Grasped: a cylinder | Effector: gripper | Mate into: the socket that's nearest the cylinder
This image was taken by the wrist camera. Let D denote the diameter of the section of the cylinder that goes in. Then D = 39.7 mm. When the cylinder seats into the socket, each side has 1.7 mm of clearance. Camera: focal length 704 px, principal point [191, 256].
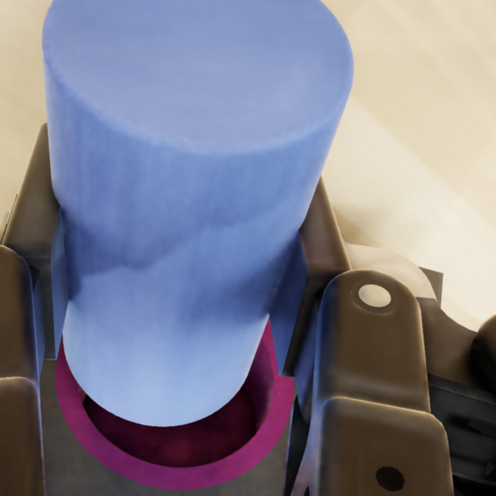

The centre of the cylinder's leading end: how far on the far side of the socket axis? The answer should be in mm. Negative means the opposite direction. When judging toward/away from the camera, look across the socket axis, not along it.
+1.9
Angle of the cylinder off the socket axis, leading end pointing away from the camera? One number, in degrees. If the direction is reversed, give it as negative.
+3
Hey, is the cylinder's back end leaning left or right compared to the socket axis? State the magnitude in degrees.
1° right
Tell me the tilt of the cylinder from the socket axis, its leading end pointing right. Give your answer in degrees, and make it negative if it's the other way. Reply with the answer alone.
-1
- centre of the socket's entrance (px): [176, 370]
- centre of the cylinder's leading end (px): [159, 338]
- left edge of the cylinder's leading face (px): [63, 325]
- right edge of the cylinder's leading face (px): [253, 350]
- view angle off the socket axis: 30°
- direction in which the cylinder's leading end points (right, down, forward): [-0.10, 0.59, 0.80]
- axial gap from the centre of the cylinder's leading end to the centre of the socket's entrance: 9.3 mm
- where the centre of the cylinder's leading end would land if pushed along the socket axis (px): [156, 360]
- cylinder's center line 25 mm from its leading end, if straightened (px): [166, 264]
